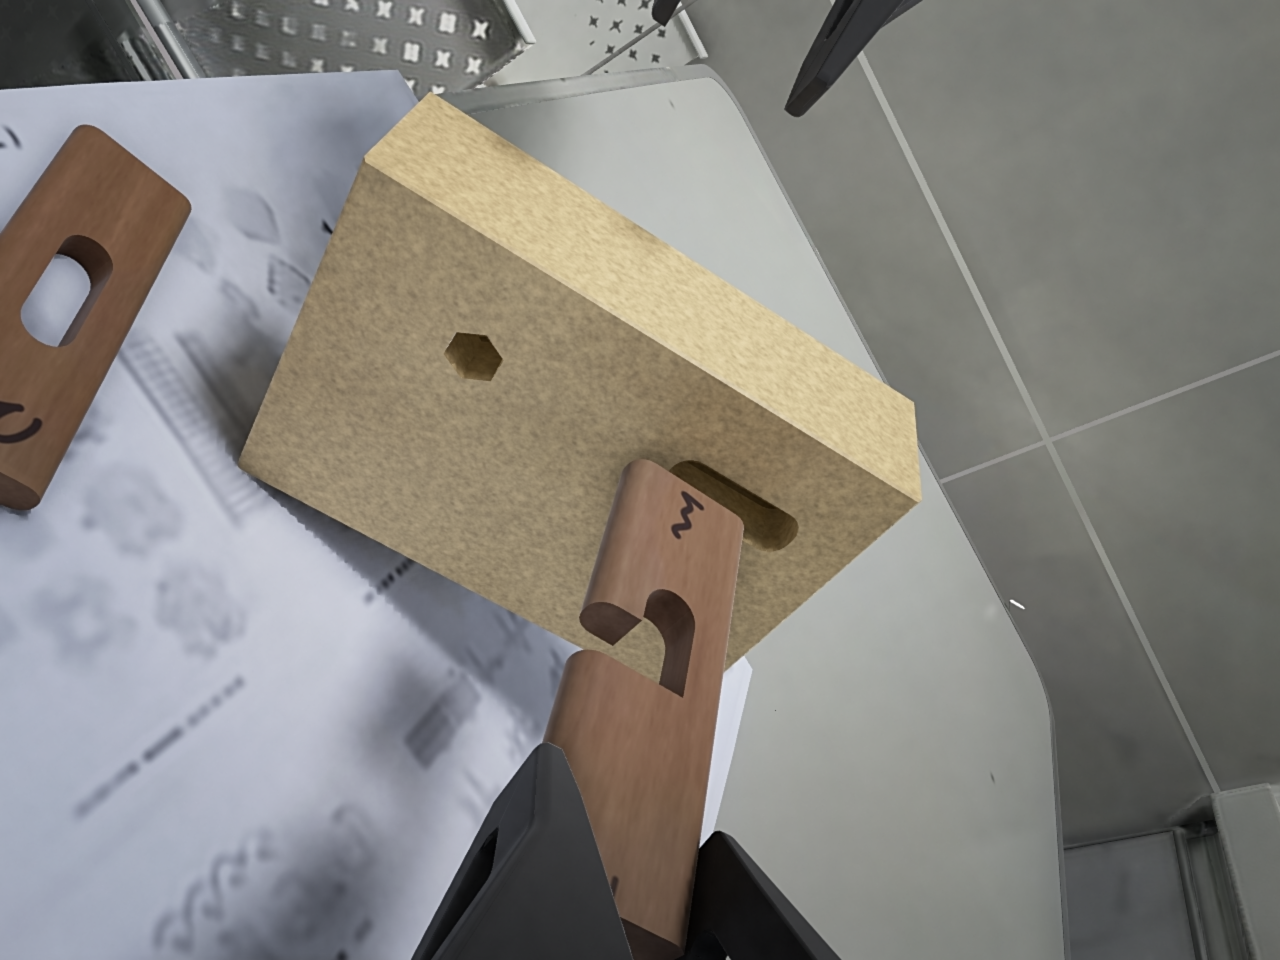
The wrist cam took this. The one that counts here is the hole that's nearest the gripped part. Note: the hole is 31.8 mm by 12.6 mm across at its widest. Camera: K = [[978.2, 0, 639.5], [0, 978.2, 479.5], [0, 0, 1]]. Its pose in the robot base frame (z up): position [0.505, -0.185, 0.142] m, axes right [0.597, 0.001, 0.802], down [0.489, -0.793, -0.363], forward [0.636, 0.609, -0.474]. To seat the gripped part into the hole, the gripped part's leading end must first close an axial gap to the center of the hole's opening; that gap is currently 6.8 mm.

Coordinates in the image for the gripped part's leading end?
[682, 502]
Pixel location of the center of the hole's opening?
[730, 507]
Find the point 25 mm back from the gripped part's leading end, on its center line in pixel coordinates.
[664, 589]
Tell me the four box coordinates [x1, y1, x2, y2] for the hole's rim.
[662, 460, 798, 551]
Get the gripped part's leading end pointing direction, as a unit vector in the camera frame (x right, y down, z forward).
[0.17, -0.64, 0.75]
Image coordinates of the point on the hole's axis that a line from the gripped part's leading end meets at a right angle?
[727, 528]
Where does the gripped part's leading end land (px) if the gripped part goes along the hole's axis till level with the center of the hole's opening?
[687, 481]
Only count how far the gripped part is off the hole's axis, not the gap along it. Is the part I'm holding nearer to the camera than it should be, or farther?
It's nearer than it should be.
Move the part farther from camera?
Yes
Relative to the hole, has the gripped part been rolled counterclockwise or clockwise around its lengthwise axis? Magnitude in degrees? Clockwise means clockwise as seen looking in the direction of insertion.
3 degrees clockwise
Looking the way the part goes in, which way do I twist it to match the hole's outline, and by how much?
Counterclockwise, 3°
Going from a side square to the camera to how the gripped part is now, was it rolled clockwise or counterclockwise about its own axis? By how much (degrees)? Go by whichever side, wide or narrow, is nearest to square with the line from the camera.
27 degrees clockwise
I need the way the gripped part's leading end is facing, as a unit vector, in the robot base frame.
[0.26, 0.96, 0.02]
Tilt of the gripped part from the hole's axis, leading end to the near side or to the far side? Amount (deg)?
1 degree to the near side
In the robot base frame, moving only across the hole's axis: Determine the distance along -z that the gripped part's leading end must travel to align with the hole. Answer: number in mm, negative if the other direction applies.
-4.5
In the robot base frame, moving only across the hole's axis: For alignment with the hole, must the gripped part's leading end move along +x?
Yes
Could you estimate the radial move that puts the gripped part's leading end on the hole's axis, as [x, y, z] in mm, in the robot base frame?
[9.9, -2.9, 4.5]
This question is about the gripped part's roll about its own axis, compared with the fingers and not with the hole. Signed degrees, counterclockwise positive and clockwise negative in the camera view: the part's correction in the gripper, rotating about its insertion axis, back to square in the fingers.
2°
